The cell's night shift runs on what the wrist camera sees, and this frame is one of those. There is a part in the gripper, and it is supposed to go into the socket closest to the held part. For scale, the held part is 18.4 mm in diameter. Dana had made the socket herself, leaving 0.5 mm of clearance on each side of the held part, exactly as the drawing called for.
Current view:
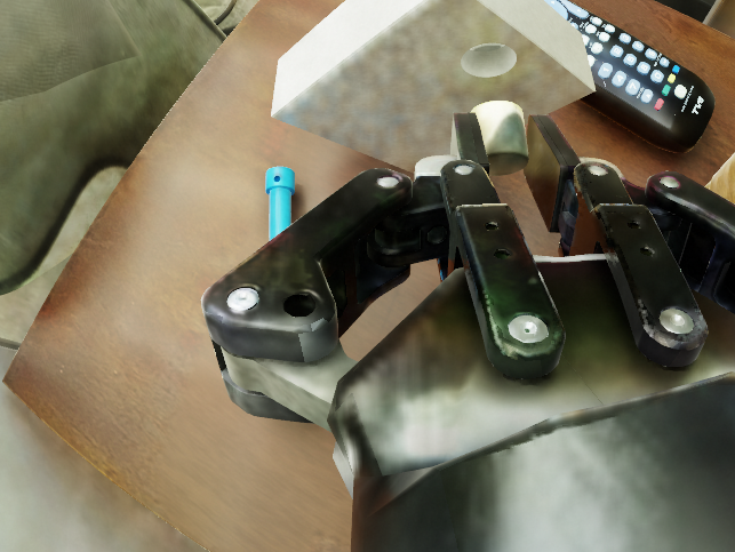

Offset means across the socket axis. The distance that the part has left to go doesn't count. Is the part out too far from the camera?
Yes
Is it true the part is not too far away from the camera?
No
